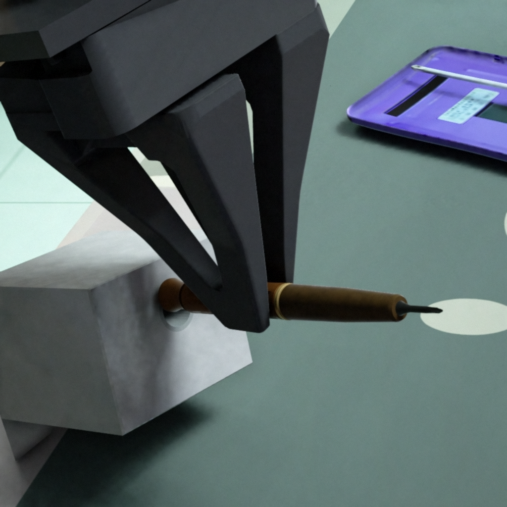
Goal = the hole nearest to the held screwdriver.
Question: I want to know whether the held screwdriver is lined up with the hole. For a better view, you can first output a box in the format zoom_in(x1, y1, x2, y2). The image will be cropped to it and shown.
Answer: zoom_in(140, 230, 260, 350)
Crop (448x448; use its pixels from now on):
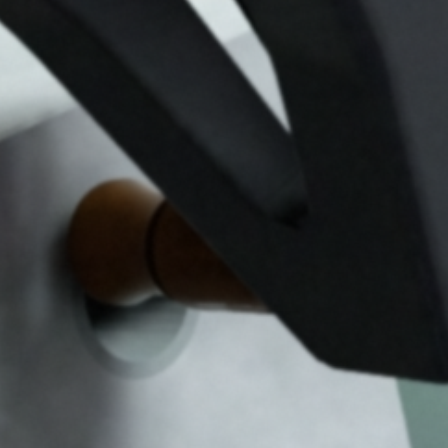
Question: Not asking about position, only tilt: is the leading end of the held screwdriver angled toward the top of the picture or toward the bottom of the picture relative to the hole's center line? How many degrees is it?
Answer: 1 deg up
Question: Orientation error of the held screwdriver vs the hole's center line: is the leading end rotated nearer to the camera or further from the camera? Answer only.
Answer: Further
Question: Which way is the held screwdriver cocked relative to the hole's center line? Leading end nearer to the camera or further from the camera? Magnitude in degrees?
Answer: 5 deg further
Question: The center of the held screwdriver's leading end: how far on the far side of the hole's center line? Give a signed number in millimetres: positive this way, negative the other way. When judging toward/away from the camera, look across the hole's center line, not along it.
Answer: -4.2
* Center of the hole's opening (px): (137, 288)
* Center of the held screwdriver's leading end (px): (112, 241)
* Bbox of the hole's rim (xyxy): [84, 214, 189, 361]
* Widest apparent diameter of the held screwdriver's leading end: 127 px
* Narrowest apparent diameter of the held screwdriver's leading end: 98 px
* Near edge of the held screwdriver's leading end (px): (62, 238)
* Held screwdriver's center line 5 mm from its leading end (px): (154, 243)
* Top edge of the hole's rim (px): (140, 214)
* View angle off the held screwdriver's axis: 39 deg
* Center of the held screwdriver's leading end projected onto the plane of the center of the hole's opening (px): (99, 240)
